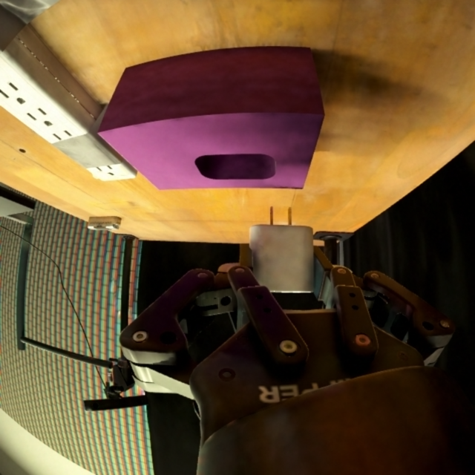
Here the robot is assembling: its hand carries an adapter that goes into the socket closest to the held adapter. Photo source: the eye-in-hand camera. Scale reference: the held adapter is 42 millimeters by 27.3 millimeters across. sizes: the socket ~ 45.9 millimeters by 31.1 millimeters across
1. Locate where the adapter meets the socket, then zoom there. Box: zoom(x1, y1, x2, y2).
zoom(150, 140, 400, 390)
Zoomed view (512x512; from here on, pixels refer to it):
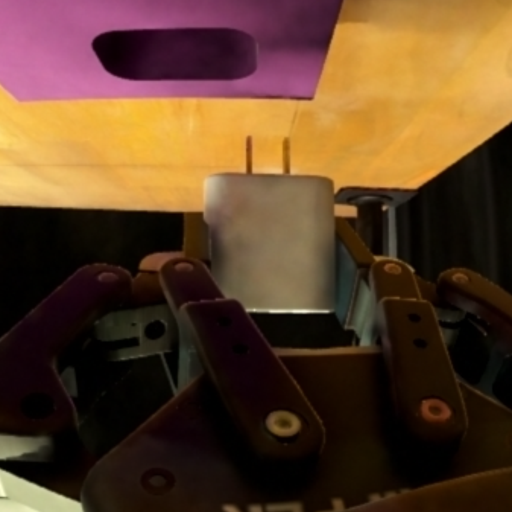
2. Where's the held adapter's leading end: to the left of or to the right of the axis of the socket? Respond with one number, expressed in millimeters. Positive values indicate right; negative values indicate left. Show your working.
Leading end at (267, 137), socket at (176, 56)
Gap along the axis ≈ 11.3 mm
Pushed straight in, it lands at (267, 106)
Its miss has a component of 91.5 px right
Scale that way ≈ 3.19 px/mm
Offset = 91.5 / 3.19 = 28.7 mm
Answer: 28.7
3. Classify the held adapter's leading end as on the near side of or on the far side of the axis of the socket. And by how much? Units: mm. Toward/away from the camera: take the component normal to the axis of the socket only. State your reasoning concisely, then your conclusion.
Leading end at (267, 137), socket at (176, 56)
Gap along the axis ≈ 11.3 mm
Pushed straight in, it lands at (267, 106)
Its miss has a component of 47.1 px to the far side
Scale that way ≈ 1.35 px/mm
Offset = 47.1 / 1.35 = 34.9 mm
Answer: 34.9 mm to the far side
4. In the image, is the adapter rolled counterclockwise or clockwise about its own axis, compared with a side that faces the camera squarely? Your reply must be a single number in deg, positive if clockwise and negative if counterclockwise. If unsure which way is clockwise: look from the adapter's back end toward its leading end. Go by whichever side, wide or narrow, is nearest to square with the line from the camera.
7
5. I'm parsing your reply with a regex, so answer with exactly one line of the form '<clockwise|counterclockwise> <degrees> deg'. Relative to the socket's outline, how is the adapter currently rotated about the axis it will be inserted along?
clockwise 5 deg
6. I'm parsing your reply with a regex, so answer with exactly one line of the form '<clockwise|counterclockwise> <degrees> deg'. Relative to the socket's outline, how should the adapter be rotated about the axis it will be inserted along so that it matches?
counterclockwise 5 deg
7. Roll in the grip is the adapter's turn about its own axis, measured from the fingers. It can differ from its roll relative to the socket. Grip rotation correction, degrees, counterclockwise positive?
-3°
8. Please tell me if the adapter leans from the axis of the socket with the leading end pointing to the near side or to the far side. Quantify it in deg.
0°
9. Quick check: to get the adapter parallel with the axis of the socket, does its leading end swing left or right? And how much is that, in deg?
1° right
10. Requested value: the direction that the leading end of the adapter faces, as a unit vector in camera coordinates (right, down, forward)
[0.04, -0.98, 0.20]
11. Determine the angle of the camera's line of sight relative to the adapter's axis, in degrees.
71
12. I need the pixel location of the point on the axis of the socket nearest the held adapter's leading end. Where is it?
(174, 93)
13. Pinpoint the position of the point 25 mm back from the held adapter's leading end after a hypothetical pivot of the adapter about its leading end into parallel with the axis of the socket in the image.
(266, 210)
